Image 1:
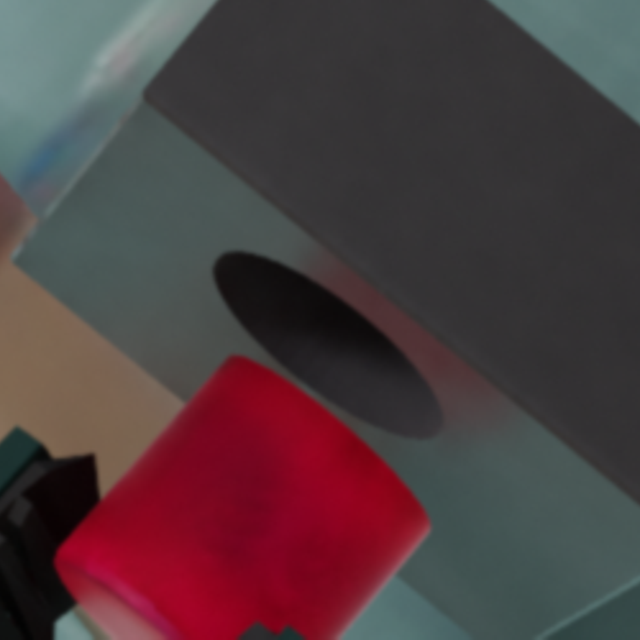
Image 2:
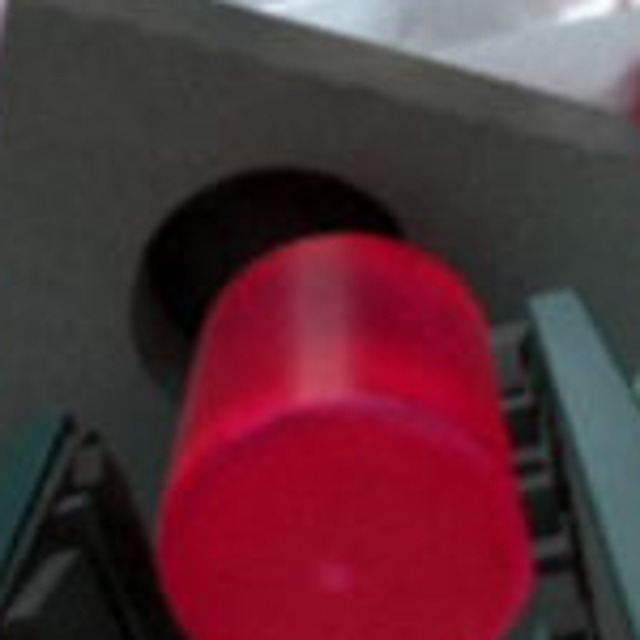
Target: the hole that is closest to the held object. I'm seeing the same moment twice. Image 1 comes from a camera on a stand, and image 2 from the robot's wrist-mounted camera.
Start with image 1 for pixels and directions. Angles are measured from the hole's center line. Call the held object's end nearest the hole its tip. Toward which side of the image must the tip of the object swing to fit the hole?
Left
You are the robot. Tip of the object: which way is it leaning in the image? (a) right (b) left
a
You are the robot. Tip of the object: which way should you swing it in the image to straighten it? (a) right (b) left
b
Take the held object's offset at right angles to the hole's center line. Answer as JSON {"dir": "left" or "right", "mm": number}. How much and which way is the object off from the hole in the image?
{"dir": "right", "mm": 6.6}
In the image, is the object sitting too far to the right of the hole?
Yes
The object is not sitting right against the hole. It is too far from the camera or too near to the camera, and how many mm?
Too far from the camera, by 1.1 mm.
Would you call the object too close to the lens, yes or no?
No
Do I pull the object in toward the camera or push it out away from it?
Pull it in toward the camera, 1.1 mm.
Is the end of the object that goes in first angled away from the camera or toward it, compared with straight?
toward
